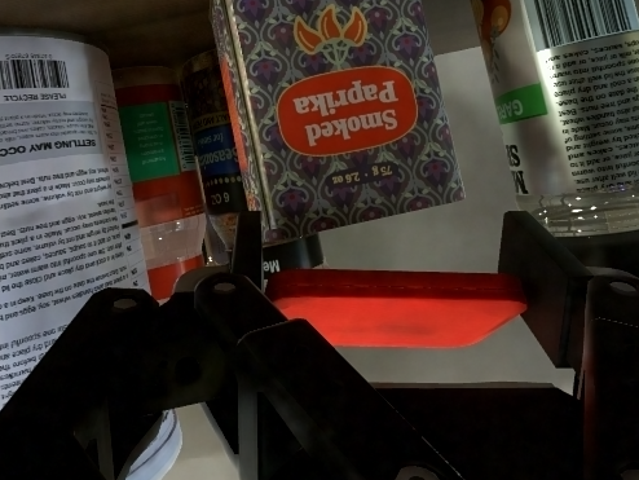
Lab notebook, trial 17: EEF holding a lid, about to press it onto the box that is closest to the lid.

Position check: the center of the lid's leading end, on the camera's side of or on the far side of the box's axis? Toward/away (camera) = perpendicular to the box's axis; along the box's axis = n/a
Camera's side
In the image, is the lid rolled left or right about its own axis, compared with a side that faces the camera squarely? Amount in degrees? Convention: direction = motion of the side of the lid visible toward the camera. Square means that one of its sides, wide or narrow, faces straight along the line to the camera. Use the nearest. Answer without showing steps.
Right, 16°
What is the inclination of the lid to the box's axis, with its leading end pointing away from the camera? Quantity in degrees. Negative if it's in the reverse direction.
30
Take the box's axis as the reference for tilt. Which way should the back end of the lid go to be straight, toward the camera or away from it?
Away from the camera, by 30°.
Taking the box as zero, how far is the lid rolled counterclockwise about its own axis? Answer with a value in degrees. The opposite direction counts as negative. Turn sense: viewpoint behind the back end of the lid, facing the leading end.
-3
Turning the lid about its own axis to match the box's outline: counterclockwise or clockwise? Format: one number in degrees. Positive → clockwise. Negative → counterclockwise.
-3
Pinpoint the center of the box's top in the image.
(353, 216)
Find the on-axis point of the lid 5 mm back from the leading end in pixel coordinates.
(382, 318)
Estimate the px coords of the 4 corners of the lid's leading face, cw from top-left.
(270, 266), (532, 274), (465, 325), (256, 320)
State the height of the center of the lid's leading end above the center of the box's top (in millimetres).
19.7 mm
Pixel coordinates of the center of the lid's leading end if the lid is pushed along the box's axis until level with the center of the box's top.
(365, 225)
